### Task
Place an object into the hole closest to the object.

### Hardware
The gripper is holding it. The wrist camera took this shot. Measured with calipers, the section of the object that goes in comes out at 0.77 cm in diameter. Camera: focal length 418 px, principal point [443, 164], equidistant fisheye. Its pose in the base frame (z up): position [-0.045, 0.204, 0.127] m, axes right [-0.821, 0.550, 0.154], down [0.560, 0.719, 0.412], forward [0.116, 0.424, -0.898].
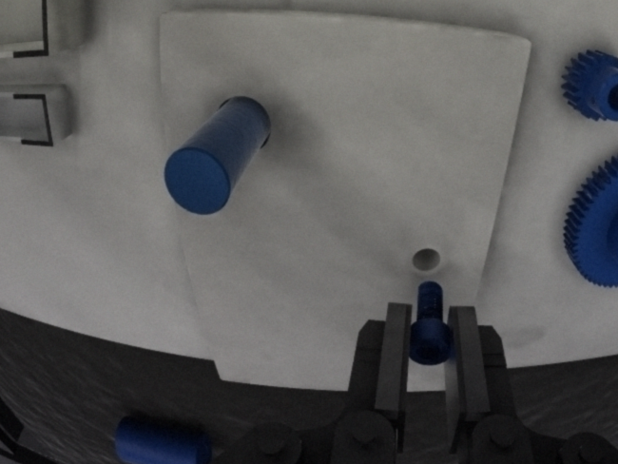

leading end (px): [430, 289]
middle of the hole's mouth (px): [426, 260]
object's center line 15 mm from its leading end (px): [429, 323]
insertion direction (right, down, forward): [-0.15, -0.41, 0.90]
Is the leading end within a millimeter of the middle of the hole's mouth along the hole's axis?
no
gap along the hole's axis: 9.3 mm
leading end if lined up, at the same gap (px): [430, 278]
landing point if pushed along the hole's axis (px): [426, 271]
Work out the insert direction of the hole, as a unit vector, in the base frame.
[0.00, 0.00, -1.00]
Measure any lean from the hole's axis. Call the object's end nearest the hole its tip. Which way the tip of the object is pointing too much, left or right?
It points too much to the right.
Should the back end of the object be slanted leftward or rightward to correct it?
It should be slanted rightward.
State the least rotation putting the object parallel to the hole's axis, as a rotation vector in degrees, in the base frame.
[-5, -7, 0]
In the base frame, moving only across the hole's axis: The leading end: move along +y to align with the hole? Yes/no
no
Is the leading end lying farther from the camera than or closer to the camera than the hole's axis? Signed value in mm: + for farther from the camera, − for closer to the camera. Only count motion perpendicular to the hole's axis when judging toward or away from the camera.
4.8
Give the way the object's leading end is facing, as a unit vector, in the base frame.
[-0.12, 0.09, -0.99]
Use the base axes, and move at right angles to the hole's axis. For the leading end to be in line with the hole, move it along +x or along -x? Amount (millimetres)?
2.7 mm -x
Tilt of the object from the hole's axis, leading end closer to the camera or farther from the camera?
farther
